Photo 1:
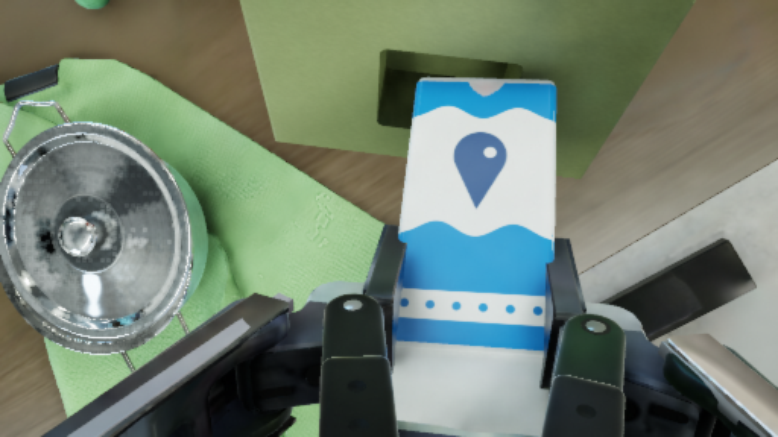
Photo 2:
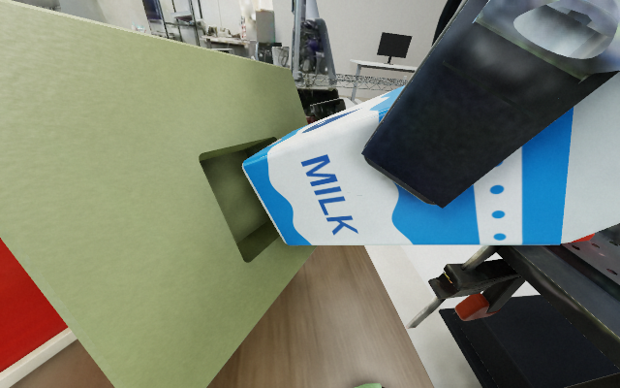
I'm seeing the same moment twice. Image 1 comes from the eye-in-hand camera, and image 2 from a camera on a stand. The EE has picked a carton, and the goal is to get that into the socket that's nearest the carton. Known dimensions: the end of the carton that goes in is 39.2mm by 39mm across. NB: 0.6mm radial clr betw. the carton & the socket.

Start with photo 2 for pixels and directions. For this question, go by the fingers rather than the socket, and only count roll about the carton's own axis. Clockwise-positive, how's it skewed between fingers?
-4°
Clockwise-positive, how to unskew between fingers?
+4°
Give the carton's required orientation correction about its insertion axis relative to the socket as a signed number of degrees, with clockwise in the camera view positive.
10°
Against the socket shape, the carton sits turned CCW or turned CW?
CCW
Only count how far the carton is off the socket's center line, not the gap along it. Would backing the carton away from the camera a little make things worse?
Yes
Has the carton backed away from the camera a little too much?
Yes
